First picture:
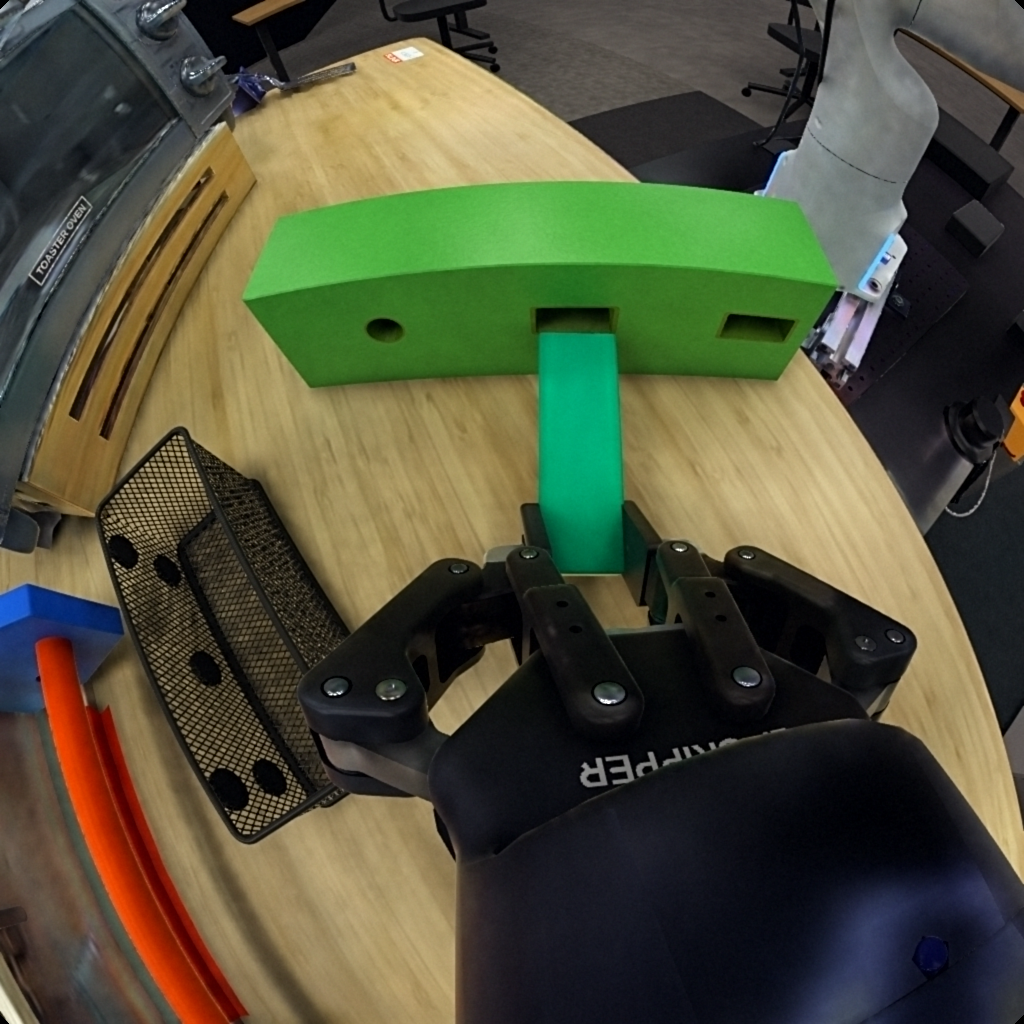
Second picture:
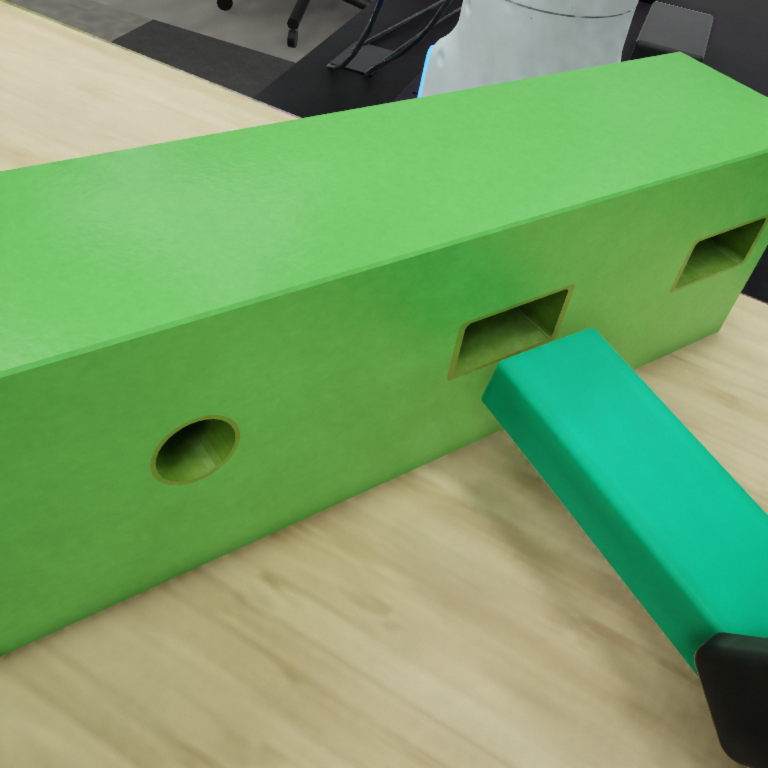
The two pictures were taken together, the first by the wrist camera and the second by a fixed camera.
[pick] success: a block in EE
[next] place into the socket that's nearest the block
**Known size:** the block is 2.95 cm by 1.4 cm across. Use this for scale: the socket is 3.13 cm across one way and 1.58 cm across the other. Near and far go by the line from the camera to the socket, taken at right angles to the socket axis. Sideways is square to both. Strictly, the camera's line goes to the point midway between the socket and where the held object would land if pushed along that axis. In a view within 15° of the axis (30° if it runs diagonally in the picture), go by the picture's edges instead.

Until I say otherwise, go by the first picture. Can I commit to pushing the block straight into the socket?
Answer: No. Swing the block's tail end 7 degrees nearer to the camera, pivoting on its leading end. Shift the block 1.9 mm nearer to the camera. Then push it straight in.
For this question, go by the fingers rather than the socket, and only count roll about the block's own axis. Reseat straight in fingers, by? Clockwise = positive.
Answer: +6°
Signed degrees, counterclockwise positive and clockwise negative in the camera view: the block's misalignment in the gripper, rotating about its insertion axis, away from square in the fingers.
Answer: 6°
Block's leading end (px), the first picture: (576, 340)
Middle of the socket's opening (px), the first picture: (574, 320)
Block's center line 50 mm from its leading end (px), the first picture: (579, 461)
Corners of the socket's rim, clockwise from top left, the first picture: (534, 308), (615, 307), (611, 332), (536, 333)
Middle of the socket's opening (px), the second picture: (511, 331)
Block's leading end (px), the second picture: (536, 361)
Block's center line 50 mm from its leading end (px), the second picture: (688, 539)
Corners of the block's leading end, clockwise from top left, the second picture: (497, 359), (594, 323), (570, 362), (477, 399)
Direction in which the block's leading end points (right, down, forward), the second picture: [-0.52, -0.72, 0.45]
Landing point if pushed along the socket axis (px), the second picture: (511, 337)
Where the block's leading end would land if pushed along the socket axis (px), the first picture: (575, 323)
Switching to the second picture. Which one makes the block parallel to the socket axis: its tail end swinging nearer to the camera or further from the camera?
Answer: Nearer
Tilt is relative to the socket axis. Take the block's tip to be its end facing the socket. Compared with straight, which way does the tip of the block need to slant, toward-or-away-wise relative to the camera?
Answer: Away from the camera
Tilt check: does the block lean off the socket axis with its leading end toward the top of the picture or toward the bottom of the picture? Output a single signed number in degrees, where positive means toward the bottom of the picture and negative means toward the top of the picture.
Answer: -6
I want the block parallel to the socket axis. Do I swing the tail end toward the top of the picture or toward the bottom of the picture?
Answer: Up
